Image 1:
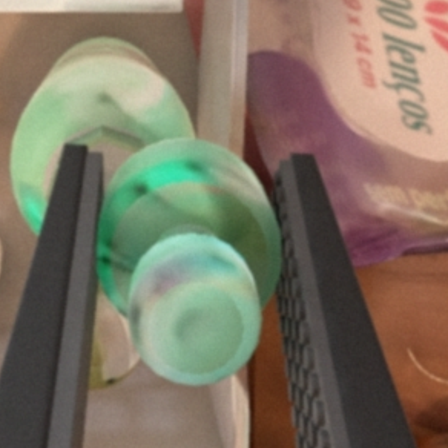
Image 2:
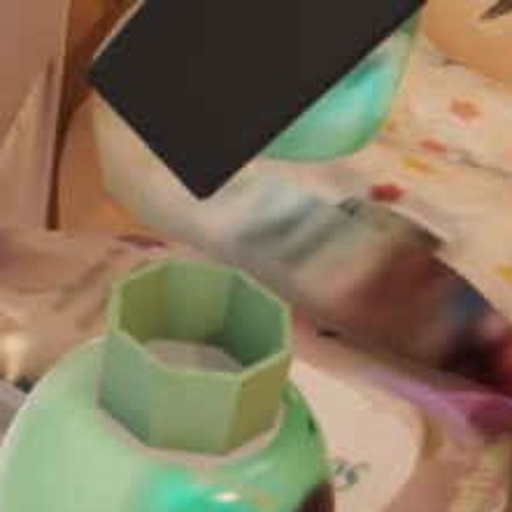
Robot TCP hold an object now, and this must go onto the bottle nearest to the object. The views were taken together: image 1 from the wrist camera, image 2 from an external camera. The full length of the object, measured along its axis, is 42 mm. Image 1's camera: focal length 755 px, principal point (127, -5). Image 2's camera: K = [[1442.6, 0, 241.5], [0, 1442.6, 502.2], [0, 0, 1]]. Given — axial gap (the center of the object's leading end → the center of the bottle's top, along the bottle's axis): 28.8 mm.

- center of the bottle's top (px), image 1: (105, 195)
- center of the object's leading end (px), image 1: (184, 220)
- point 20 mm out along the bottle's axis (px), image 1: (106, 220)
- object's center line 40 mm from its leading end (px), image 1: (194, 321)
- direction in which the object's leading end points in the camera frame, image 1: [0.04, -0.07, 1.00]
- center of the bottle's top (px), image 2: (202, 316)
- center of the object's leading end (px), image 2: (269, 85)
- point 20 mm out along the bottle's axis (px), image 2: (226, 197)
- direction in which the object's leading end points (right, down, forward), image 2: [-0.22, 0.62, 0.75]
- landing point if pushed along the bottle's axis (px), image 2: (231, 258)
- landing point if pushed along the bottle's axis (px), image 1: (171, 184)

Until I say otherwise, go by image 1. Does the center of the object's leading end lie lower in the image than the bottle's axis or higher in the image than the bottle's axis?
higher

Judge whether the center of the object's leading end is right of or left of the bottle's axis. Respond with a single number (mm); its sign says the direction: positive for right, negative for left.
+15.6

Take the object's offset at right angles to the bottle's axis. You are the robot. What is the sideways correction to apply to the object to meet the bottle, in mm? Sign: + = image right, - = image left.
-15.6 mm

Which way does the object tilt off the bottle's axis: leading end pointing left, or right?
right

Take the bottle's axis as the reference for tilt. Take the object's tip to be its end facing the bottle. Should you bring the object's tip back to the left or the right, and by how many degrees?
The left, 4°

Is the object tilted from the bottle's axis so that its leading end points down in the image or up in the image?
up

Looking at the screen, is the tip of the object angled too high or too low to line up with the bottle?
Too high

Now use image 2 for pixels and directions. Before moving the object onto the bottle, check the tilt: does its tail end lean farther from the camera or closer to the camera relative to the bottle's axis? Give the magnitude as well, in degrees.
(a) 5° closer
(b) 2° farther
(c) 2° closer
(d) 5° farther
a

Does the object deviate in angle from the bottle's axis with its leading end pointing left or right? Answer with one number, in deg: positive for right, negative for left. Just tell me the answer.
-3

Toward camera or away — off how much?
15.6 mm away from the camera.

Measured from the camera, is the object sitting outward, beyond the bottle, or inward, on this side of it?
Outward
